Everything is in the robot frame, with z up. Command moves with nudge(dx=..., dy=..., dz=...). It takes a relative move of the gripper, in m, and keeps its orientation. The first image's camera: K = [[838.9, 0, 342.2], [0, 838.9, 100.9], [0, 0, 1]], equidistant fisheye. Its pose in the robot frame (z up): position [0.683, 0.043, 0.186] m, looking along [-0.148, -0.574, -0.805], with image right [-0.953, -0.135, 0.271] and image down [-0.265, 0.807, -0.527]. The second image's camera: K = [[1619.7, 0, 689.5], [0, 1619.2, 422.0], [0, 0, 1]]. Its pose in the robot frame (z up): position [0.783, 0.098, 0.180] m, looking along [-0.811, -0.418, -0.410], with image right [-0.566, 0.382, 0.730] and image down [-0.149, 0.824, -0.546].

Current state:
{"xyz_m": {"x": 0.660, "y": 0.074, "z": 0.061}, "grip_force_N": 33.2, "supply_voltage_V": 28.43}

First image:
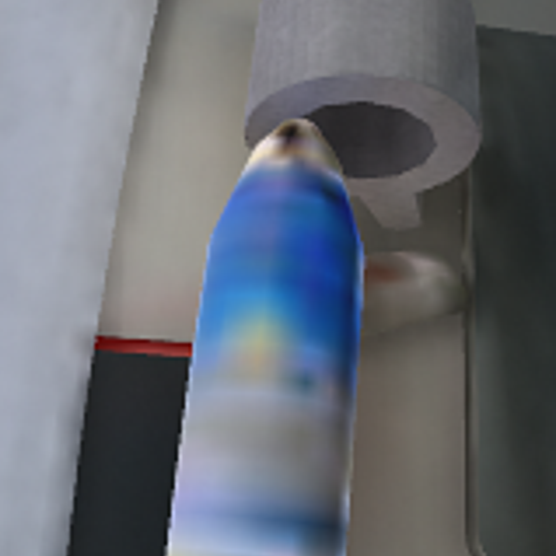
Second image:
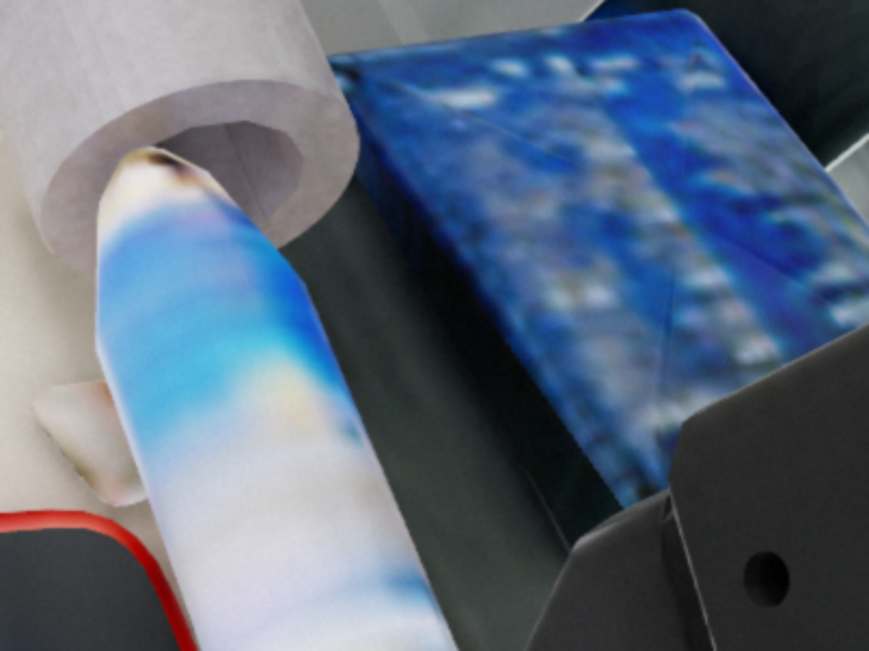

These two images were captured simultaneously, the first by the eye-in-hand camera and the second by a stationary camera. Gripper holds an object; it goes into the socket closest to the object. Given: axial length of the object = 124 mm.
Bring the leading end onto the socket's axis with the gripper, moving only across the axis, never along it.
nudge(dx=-0.011, dy=-0.001, dz=-0.002)
